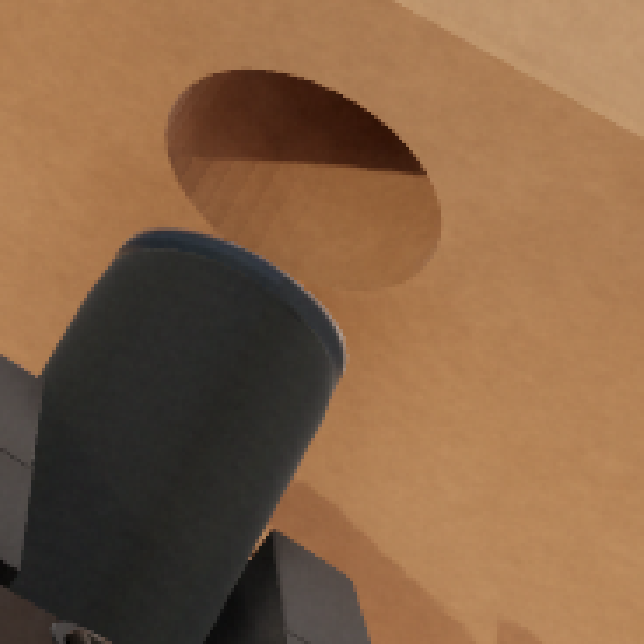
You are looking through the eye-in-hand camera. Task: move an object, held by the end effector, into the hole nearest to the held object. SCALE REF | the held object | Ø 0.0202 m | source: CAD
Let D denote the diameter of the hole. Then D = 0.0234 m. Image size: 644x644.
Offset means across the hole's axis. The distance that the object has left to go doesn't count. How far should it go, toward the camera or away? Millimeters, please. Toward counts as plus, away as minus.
+2.3 mm

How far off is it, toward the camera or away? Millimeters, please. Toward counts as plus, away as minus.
-2.3 mm

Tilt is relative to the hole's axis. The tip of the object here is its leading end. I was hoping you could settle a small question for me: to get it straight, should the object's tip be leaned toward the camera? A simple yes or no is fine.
No

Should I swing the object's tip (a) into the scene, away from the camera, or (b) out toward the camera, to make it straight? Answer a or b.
a

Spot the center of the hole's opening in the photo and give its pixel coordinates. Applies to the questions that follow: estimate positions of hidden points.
(301, 184)

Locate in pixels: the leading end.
(232, 309)

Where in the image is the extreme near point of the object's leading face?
(263, 256)

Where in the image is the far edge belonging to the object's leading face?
(205, 356)

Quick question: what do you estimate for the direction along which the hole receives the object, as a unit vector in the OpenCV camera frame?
[0.43, -0.77, 0.48]

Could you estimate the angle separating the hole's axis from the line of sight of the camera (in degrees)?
52°

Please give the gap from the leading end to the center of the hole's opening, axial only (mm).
11.7 mm

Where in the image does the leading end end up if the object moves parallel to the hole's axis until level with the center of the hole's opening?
(294, 201)
